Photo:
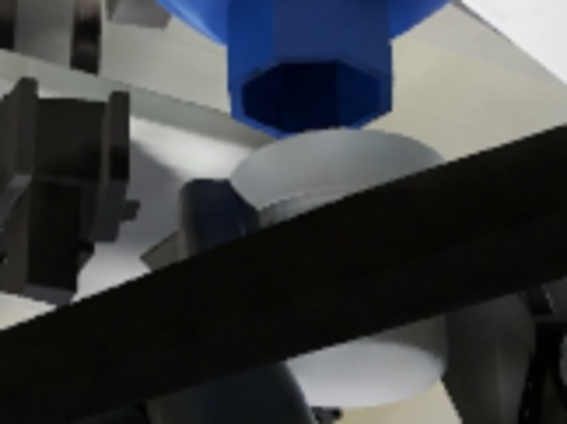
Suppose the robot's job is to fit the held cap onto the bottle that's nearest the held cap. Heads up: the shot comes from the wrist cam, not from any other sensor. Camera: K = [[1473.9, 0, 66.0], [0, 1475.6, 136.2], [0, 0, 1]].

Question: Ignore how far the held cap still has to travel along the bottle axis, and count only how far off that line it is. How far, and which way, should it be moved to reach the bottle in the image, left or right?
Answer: 2.6 mm left
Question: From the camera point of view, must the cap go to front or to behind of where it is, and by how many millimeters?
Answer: To front, 1.8 mm
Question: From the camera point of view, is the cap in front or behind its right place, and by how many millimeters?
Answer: Behind, 1.8 mm
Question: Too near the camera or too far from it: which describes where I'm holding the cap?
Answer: Too far from it.
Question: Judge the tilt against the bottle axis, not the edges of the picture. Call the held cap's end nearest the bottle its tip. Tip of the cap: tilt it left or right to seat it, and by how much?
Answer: Right by 2°
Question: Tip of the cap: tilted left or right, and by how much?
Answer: Left by 2°
